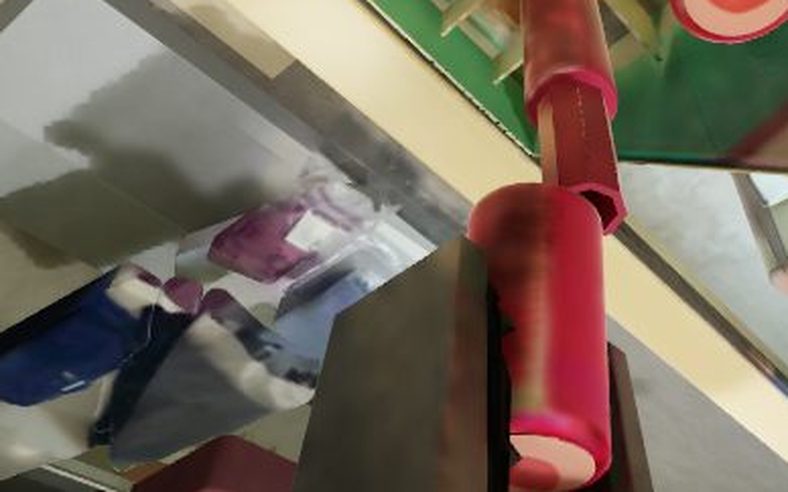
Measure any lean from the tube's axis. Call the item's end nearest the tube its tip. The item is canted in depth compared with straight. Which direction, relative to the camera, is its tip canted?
Toward the camera
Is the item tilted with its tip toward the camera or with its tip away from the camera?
It's tilted 3° with its tip toward the camera.
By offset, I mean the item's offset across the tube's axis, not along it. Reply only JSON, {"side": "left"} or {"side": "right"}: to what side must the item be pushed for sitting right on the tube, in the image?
{"side": "right"}
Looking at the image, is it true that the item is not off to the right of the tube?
Yes
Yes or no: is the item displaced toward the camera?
Yes
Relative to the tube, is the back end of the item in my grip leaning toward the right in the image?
No
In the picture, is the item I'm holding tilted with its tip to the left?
No
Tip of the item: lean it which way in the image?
Left
